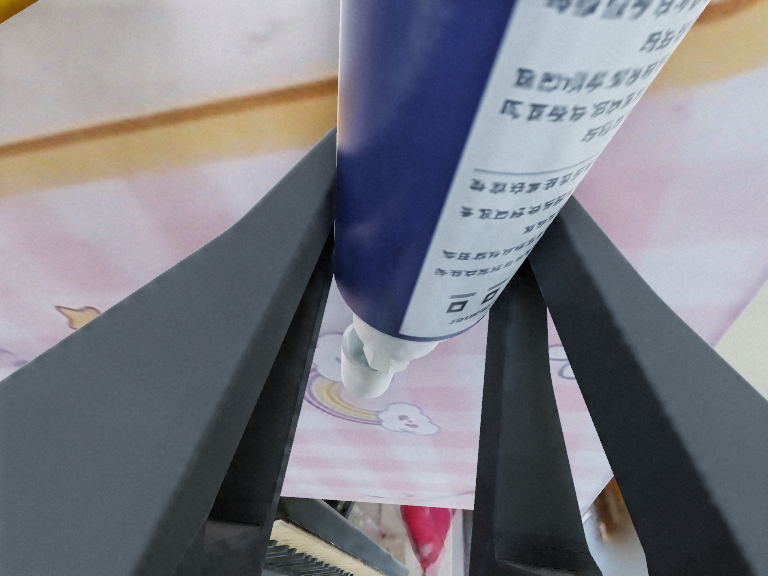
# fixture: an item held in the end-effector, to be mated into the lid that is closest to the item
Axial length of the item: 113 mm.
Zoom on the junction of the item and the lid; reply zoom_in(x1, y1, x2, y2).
zoom_in(290, 210, 520, 440)
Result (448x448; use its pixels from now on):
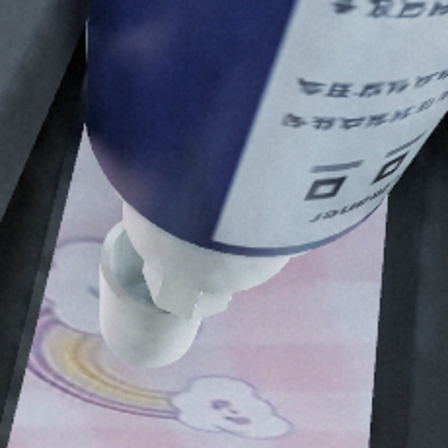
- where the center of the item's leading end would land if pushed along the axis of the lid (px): [185, 295]
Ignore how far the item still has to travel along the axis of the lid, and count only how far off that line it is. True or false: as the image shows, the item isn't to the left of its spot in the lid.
True
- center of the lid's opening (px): [160, 259]
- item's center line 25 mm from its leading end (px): [218, 193]
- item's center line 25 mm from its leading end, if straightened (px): [217, 172]
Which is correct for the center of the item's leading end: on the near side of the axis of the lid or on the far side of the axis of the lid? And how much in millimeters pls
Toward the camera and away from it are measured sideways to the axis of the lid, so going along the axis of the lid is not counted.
near side, 5.1 mm
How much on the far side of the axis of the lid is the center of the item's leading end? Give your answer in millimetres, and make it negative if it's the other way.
-5.1
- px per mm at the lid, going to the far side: 5.7
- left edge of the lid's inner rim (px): [111, 248]
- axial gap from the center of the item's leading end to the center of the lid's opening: 6.5 mm
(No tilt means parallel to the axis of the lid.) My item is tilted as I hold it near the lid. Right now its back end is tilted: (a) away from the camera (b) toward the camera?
b
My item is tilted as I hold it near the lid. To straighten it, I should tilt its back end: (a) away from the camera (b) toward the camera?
a
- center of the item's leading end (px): [191, 274]
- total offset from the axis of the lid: 7.1 mm
